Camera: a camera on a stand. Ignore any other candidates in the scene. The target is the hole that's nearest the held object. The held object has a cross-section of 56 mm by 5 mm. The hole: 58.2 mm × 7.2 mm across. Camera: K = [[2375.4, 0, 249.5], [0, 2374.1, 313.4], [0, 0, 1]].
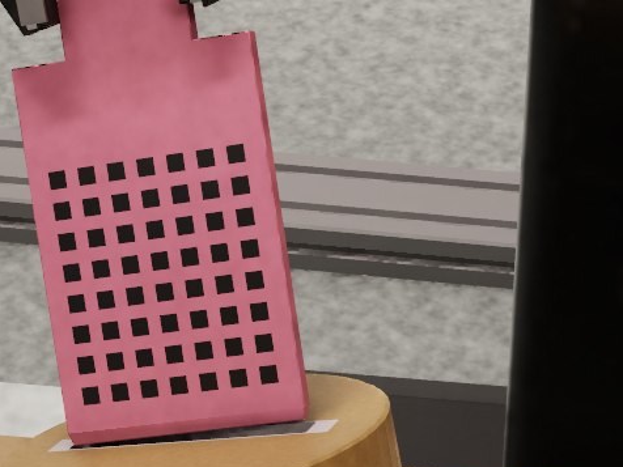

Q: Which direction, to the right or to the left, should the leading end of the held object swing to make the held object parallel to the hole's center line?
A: right
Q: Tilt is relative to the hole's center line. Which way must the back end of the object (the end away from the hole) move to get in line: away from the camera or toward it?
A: Toward it
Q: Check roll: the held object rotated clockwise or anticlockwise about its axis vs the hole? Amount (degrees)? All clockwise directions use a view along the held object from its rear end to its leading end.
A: anticlockwise, 6°
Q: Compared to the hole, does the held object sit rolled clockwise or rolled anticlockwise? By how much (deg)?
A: anticlockwise, 6°
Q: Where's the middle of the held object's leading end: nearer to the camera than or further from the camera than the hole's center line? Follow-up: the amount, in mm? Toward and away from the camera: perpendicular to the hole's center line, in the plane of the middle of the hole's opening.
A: 0 mm
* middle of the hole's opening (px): (190, 435)
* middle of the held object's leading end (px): (189, 432)
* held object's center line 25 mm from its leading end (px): (172, 322)
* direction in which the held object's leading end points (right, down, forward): [0.15, 0.99, 0.07]
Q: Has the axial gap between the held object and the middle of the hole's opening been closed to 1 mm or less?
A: yes
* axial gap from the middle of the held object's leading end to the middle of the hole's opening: 1 mm
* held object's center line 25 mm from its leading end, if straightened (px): (167, 325)
